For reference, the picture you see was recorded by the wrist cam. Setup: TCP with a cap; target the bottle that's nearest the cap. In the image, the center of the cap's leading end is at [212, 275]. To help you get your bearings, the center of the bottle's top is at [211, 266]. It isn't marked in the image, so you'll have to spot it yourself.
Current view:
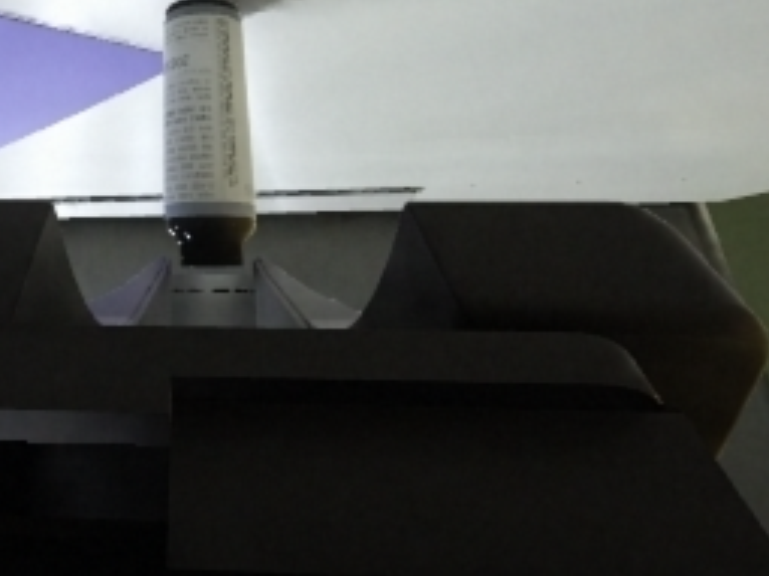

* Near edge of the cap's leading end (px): [212, 273]
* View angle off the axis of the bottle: 88.8°
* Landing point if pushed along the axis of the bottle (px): [211, 266]
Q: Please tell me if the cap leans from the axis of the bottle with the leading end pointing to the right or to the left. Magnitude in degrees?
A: 0.7° right
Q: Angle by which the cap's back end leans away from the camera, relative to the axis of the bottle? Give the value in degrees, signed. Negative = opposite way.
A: -0.6
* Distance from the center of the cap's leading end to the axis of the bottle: 2 mm
